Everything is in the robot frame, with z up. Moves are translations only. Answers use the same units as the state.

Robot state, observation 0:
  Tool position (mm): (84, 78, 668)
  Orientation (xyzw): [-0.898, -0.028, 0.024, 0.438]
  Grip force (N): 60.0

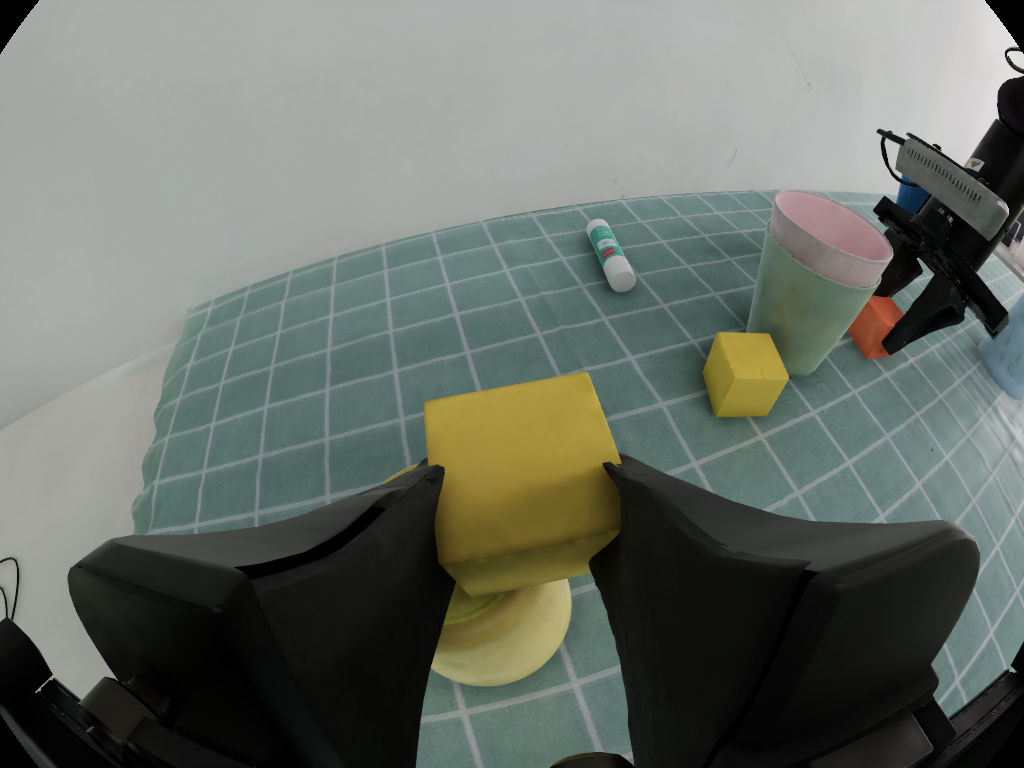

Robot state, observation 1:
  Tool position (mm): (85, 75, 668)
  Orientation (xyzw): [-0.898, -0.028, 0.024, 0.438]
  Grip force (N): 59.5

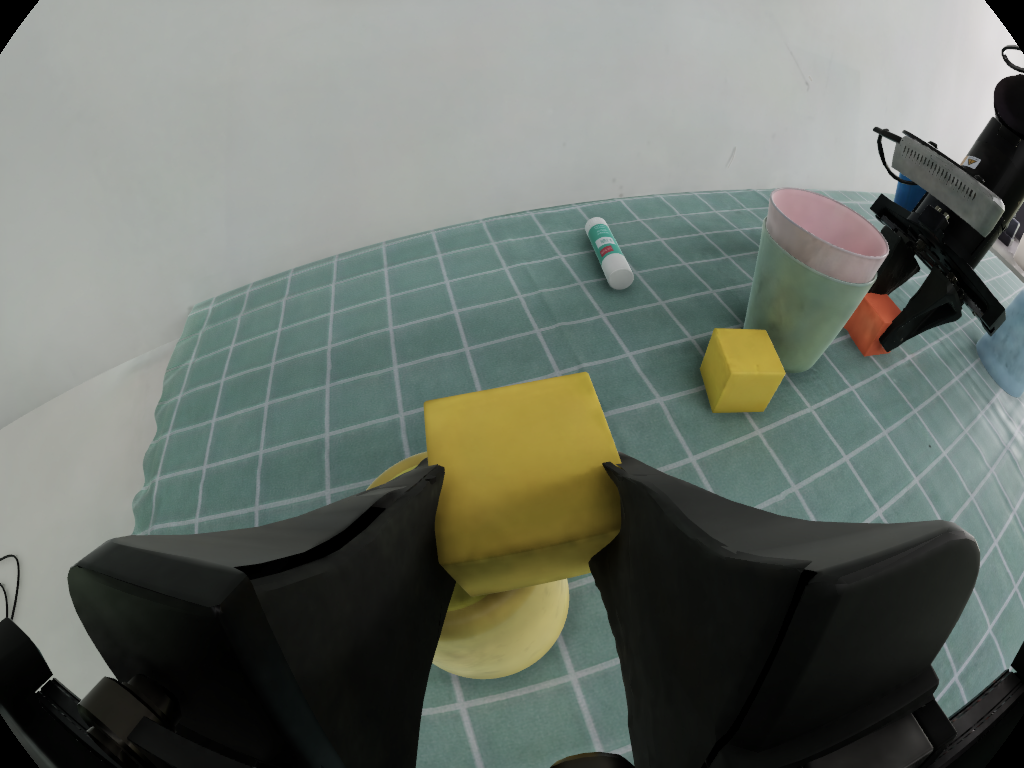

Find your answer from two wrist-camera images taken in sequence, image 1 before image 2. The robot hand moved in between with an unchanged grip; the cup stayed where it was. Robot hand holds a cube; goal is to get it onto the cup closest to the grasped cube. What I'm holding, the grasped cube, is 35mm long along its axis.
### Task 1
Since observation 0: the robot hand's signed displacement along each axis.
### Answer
(1, -3, 0)
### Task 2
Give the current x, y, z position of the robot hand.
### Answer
(85, 75, 668)
